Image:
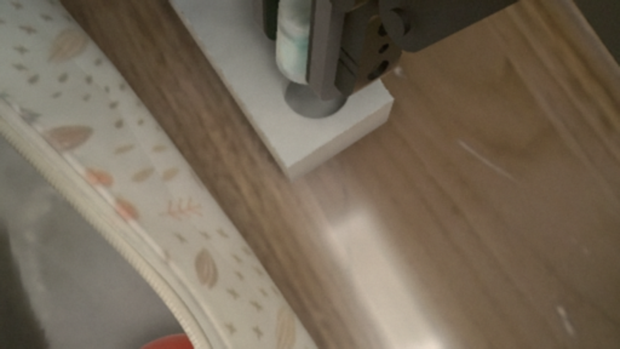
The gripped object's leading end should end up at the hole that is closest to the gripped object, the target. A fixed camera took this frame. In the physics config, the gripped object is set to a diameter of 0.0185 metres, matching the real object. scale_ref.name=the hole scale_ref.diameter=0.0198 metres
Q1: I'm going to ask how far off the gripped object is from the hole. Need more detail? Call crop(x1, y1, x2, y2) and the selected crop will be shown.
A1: crop(210, 0, 370, 160)
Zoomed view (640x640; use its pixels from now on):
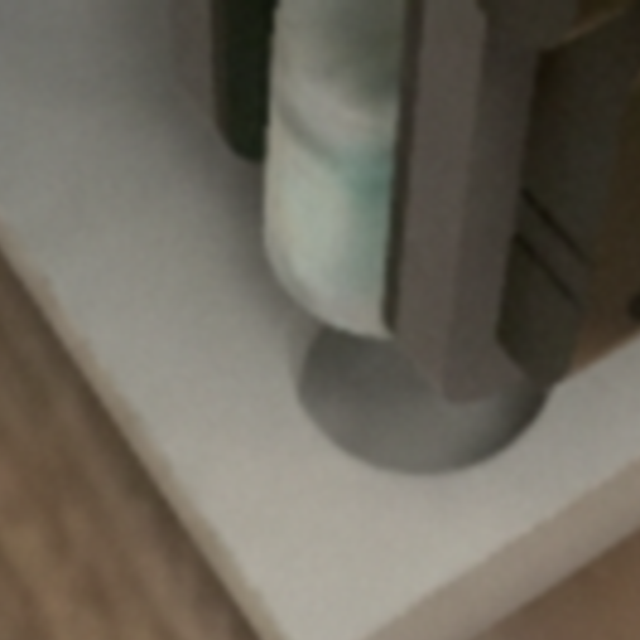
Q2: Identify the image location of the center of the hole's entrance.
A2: [423, 342]
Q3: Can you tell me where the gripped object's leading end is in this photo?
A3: [398, 229]
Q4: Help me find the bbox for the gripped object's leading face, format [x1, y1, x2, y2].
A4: [264, 125, 532, 339]
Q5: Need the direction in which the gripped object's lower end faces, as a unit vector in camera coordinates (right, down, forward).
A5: [-0.02, 0.47, 0.88]
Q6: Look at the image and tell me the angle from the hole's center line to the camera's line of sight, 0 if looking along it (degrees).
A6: 20°
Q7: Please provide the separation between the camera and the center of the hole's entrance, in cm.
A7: 17.4 cm
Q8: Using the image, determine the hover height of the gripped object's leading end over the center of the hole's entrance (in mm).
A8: 8.8 mm
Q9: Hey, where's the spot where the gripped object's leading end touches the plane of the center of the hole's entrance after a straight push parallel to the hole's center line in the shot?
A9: [401, 278]
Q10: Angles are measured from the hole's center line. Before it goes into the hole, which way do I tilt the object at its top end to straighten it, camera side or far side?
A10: Camera side
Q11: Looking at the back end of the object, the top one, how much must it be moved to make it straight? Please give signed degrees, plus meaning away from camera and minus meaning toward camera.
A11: -16°
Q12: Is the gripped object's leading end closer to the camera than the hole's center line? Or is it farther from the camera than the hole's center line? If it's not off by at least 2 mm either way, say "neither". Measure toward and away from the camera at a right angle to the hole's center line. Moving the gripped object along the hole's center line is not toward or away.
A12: Farther
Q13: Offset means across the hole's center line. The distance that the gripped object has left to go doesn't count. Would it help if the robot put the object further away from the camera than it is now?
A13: No
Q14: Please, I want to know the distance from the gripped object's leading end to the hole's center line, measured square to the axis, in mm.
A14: 5.2 mm
